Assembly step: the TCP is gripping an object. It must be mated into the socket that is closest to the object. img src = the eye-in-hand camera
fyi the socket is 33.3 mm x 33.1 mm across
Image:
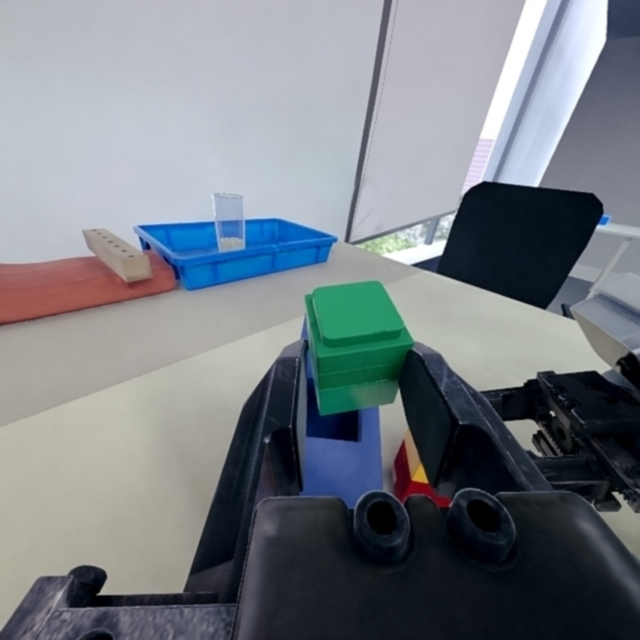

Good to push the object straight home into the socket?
Not yet. Tilt the object's tail end 4° toward the viewer, pivoting on its leading end. Twist it 16° clockwise, as seen from its tail end. Shift the object 8.0 mm to the left and 1.2 mm toward the viewer. Then slide it straight in.
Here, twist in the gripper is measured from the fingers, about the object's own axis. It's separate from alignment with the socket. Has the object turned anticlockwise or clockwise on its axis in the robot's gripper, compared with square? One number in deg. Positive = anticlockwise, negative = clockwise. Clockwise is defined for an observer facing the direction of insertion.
9
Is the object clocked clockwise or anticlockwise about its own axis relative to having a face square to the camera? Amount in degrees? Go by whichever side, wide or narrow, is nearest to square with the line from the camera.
Anticlockwise, 18°
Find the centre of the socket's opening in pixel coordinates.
[330, 407]
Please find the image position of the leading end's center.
[348, 377]
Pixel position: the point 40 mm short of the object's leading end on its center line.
[354, 312]
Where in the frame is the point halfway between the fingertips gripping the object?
[354, 340]
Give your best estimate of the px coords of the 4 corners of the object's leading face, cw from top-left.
[309, 355], [371, 346], [394, 403], [319, 416]
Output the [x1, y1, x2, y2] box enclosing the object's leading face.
[309, 346, 394, 416]
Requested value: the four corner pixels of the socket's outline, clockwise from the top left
[305, 377], [362, 382], [361, 442], [295, 435]
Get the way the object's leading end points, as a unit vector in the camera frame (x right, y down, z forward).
[0.02, 0.72, 0.69]
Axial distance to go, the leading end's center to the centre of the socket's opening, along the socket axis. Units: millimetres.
30.6 mm
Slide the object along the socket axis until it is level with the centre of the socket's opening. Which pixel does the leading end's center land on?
[345, 406]
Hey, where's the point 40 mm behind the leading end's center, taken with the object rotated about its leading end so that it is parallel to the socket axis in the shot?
[354, 318]
